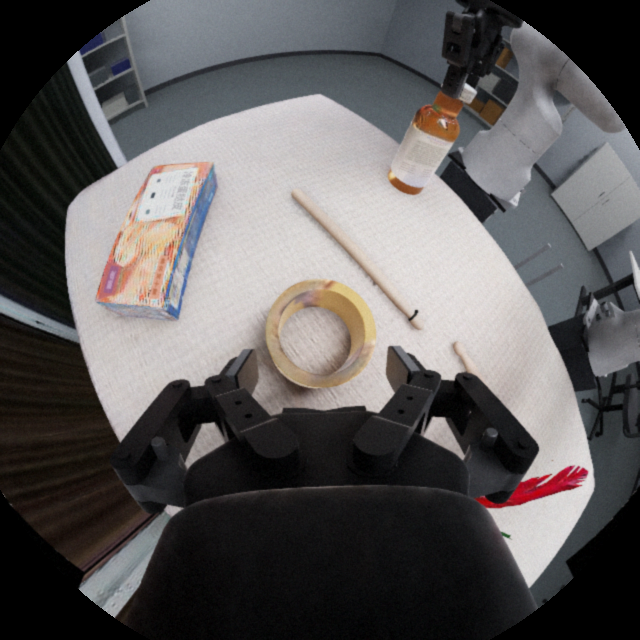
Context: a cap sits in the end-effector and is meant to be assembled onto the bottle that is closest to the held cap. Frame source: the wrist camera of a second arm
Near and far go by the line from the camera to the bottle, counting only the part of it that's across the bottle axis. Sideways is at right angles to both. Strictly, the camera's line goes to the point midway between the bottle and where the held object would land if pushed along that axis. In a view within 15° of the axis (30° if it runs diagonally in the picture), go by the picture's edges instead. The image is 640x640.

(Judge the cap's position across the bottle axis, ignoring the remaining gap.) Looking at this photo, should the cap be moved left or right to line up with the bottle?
It should be moved left.
